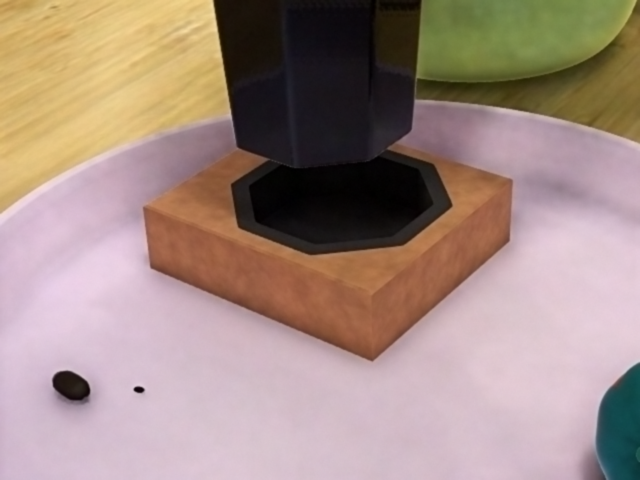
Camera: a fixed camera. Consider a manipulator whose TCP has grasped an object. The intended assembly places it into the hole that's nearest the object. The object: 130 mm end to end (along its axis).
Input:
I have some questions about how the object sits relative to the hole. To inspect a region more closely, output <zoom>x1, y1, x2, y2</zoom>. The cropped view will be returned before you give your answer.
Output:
<zoom>140, 0, 530, 390</zoom>
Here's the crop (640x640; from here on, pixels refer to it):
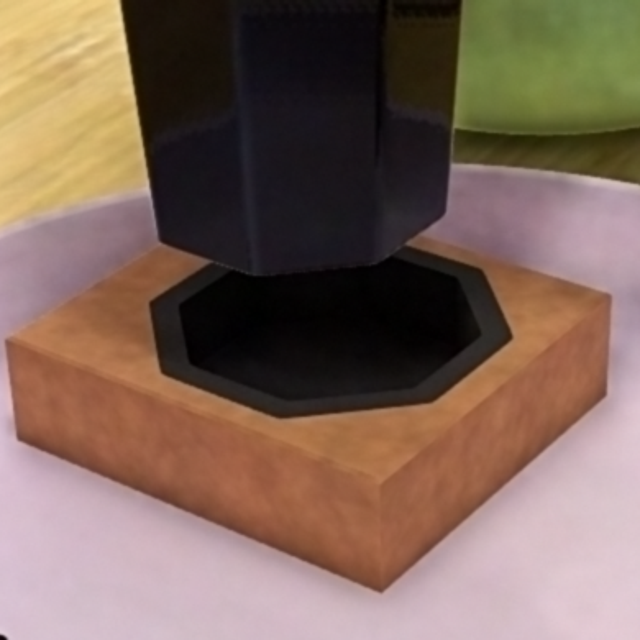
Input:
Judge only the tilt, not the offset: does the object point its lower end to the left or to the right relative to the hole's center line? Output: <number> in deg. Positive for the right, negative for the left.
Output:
0.3
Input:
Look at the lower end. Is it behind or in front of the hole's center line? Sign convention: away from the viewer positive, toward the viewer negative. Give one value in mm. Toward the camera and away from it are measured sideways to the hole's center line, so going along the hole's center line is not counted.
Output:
-4.5
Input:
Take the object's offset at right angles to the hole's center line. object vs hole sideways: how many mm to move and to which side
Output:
5.1 mm, right
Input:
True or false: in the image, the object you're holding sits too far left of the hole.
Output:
True
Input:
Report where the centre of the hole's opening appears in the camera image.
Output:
(327, 319)
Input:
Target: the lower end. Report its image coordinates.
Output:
(295, 204)
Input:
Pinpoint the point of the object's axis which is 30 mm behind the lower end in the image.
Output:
(289, 47)
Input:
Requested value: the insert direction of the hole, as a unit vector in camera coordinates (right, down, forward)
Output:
[0.03, 0.85, 0.53]
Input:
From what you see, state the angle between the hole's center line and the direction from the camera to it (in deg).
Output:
60.1°
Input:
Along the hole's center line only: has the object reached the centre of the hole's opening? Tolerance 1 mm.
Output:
no
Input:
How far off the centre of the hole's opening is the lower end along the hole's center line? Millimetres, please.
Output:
26.4 mm
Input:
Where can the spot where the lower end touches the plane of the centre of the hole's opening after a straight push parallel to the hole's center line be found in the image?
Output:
(300, 332)
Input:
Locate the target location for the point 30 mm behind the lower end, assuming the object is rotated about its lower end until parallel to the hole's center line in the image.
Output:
(290, 46)
